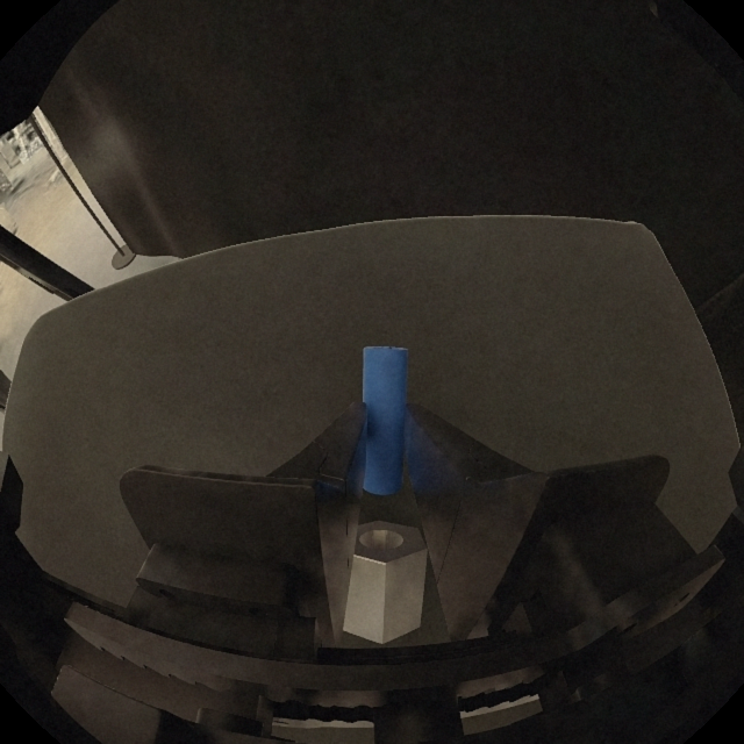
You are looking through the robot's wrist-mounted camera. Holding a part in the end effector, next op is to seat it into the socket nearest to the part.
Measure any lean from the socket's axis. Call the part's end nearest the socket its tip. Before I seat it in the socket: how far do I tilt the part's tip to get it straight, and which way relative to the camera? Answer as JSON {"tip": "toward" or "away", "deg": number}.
{"tip": "toward", "deg": 9}
